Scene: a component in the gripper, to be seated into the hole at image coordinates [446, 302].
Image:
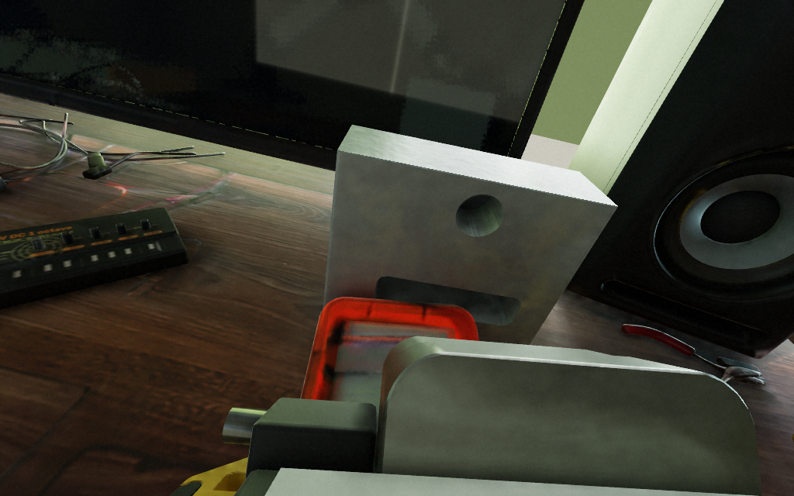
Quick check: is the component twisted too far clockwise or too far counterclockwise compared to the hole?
counterclockwise

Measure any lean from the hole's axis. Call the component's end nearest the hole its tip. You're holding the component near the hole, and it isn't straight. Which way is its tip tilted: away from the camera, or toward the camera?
toward

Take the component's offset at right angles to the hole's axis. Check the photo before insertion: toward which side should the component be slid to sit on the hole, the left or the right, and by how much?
The right, 27 mm

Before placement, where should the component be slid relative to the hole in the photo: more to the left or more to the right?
It should be slid more to the right.

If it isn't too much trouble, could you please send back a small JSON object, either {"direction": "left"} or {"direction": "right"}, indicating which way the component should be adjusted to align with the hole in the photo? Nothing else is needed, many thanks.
{"direction": "right"}
